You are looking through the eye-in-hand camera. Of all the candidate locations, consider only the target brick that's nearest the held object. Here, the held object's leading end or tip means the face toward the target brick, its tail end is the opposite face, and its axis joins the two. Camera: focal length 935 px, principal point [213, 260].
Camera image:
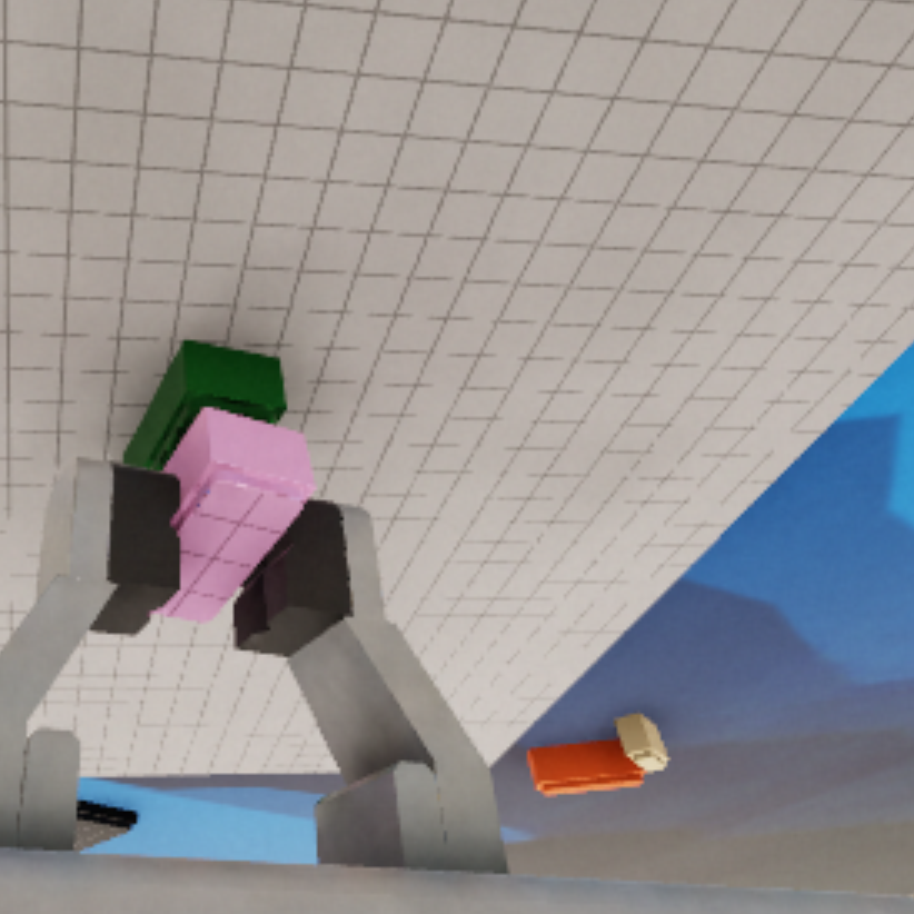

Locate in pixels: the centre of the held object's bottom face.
[205, 491]
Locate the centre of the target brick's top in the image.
[201, 471]
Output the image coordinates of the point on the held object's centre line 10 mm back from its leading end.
[211, 548]
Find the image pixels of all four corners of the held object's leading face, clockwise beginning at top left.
[204, 405], [305, 433], [206, 564], [113, 544]
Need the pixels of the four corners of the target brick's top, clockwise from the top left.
[190, 406], [281, 423], [209, 527], [128, 516]
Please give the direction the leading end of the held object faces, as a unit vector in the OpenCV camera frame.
[-0.10, -0.60, 0.80]
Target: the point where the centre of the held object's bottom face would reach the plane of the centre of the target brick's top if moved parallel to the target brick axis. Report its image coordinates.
[203, 461]
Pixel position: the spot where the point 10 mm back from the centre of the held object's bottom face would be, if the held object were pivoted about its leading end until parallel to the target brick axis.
[209, 553]
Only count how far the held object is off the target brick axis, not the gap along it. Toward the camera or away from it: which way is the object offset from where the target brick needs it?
Toward
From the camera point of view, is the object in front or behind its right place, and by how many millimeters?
In front, 2.8 mm
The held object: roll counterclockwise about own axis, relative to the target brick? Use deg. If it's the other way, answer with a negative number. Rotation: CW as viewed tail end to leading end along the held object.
-6.3
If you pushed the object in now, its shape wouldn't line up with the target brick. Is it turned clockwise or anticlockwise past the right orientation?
It's turned clockwise past it.
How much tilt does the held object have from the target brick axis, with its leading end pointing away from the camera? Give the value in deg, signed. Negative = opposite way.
+7.0
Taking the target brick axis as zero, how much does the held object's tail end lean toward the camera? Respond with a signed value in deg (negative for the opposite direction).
+7.0
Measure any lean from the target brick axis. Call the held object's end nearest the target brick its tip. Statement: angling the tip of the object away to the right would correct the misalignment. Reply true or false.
true
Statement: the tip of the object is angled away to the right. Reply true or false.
false
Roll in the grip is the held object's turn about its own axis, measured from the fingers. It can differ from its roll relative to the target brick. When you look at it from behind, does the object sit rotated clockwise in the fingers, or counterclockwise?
clockwise
